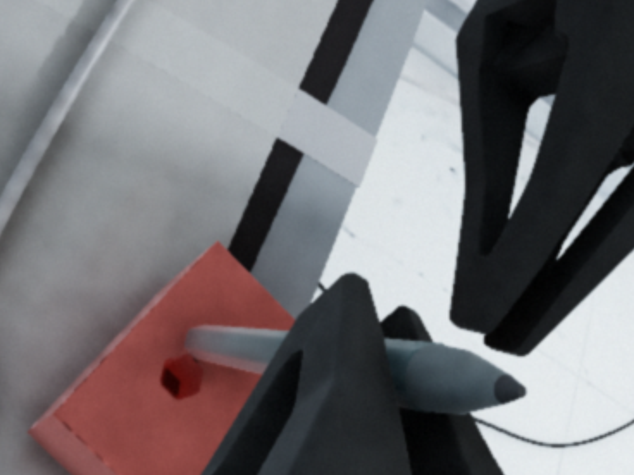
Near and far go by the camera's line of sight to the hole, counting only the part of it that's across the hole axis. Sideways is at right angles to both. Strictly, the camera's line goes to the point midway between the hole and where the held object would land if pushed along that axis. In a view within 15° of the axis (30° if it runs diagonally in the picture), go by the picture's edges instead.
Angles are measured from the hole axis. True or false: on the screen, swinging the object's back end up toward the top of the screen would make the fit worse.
False
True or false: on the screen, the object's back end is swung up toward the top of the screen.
False
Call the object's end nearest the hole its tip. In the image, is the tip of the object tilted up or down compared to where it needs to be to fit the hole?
up
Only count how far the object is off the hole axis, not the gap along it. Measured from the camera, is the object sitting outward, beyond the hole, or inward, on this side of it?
Outward
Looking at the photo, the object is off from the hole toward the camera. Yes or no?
No
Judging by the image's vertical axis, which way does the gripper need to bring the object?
Down
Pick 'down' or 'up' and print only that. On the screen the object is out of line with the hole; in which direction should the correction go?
down
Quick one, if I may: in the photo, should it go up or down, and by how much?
Down, 5.4 mm
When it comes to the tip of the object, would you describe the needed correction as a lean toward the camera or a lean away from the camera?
Toward
